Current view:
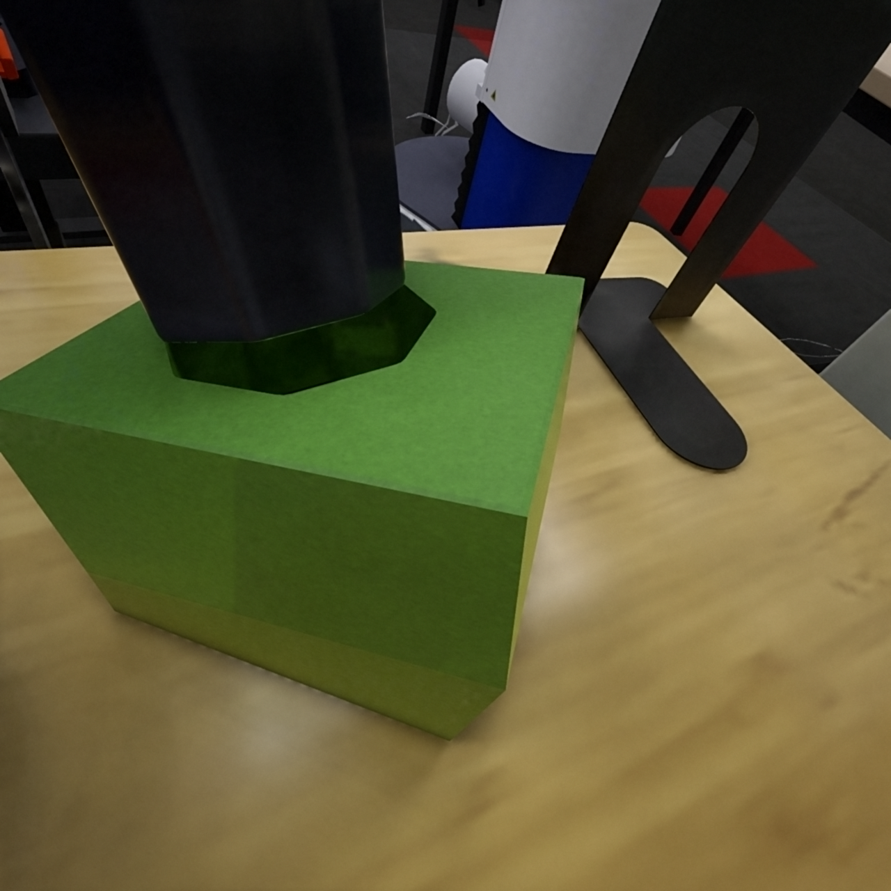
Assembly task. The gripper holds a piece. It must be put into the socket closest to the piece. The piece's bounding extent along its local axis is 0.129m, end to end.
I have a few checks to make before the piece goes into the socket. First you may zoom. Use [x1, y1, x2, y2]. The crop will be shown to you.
[0, 0, 550, 550]
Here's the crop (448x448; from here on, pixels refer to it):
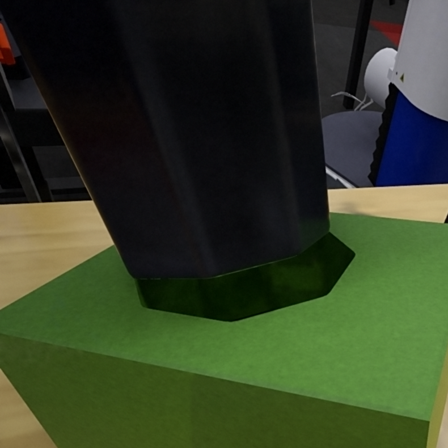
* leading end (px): (231, 247)
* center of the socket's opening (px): (245, 260)
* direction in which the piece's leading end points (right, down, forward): [0.12, 0.85, 0.51]
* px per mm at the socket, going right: 3.6
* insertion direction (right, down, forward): [0.01, 0.77, 0.64]
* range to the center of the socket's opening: 13.2 cm
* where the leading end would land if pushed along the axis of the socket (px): (234, 264)
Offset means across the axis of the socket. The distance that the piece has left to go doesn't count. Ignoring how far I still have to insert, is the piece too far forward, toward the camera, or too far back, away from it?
It's too far forward.
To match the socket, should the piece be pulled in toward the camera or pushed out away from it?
Pushed out
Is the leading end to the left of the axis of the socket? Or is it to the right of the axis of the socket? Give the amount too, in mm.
left, 3 mm
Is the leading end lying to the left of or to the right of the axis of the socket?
left
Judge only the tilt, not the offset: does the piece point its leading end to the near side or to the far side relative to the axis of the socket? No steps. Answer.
near side
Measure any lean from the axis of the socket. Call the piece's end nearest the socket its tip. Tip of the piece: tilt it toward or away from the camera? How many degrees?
Away, 10°
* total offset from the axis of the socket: 4 mm
